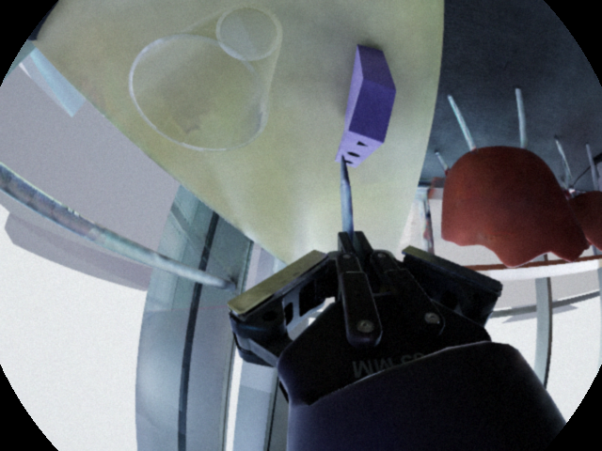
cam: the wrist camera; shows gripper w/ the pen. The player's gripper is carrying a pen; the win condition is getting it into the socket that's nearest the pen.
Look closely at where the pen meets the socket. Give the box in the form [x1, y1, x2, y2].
[300, 110, 400, 210]
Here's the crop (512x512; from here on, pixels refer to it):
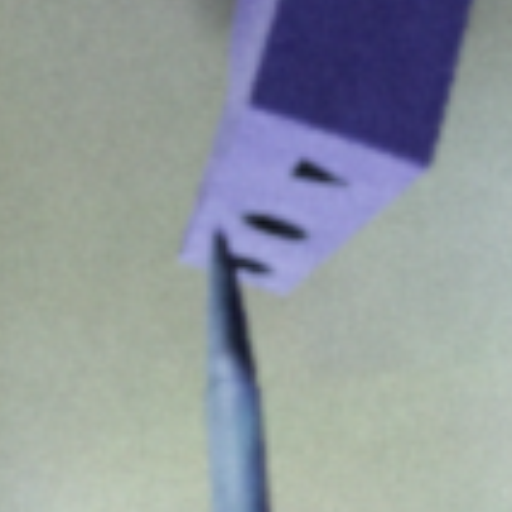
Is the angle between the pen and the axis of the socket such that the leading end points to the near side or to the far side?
Far side
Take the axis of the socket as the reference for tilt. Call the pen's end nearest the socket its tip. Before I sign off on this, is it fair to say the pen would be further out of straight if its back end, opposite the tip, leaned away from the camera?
No
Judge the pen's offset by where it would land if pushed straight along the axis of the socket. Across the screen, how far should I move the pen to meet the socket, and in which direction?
9.2 mm to the right
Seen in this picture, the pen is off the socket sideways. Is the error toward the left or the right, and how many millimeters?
Toward the left, 9.2 mm
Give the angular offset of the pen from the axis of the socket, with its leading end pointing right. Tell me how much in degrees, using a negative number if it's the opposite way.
-19
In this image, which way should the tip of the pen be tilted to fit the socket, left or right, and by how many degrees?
Right, 19 degrees
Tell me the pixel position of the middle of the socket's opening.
(274, 227)
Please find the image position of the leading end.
(217, 225)
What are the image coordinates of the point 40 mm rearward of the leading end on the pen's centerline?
(235, 448)
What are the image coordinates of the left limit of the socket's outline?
(242, 216)
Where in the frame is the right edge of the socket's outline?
(307, 237)
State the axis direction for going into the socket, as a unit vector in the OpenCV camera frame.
[0.30, -0.95, -0.11]
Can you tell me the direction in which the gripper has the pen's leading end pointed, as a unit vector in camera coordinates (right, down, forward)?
[-0.01, -0.98, 0.21]
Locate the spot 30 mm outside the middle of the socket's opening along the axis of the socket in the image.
(224, 393)
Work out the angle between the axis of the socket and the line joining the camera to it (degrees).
75 deg
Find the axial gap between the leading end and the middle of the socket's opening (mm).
2.8 mm
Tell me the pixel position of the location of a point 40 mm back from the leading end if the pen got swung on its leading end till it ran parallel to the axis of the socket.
(148, 449)
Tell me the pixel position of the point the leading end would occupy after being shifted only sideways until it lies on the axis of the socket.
(270, 242)
